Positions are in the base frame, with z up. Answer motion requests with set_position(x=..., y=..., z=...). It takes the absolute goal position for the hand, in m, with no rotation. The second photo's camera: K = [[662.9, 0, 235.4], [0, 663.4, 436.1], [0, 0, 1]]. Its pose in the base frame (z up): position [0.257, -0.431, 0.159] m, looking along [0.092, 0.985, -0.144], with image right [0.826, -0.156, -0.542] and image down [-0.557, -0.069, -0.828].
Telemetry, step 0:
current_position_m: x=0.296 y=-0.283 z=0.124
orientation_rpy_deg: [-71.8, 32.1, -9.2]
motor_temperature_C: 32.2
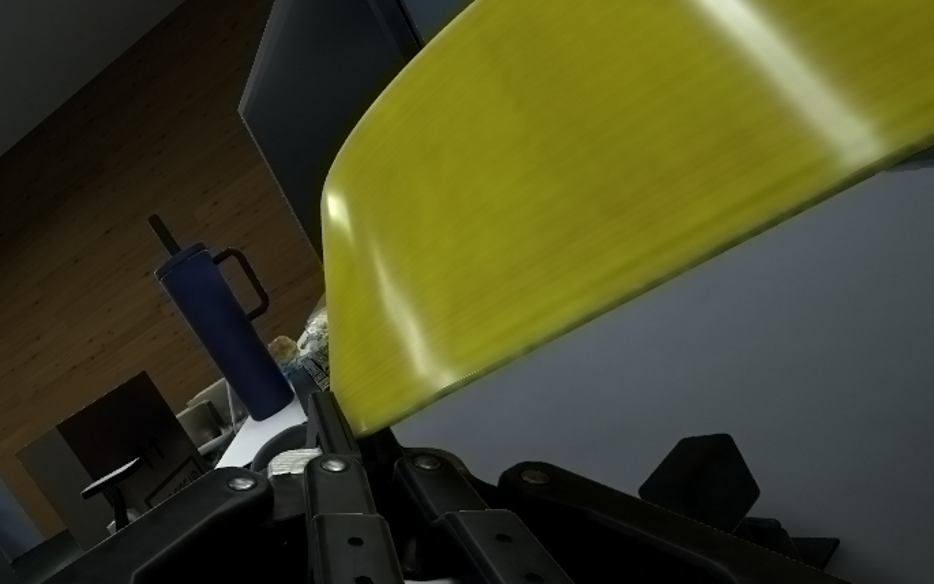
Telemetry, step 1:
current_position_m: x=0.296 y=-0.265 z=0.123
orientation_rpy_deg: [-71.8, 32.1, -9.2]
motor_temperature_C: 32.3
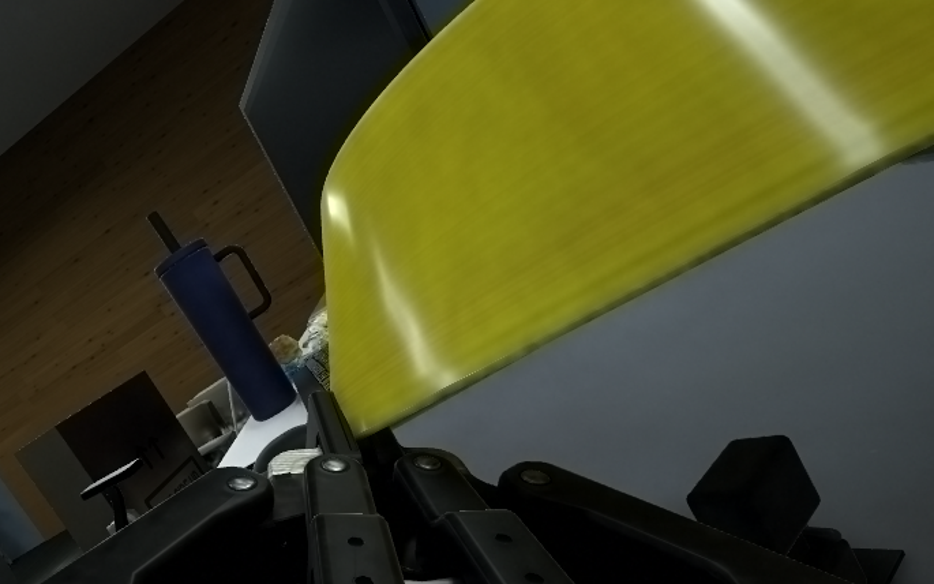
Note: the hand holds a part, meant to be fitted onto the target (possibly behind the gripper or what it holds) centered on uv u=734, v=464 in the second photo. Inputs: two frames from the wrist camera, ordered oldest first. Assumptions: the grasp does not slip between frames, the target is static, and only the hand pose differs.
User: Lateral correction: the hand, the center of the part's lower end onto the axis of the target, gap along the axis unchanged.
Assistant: set_position(x=0.296, y=-0.262, z=0.123)
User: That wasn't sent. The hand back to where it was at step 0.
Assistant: set_position(x=0.296, y=-0.283, z=0.124)
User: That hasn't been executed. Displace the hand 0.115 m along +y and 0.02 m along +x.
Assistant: set_position(x=0.316, y=-0.150, z=0.123)
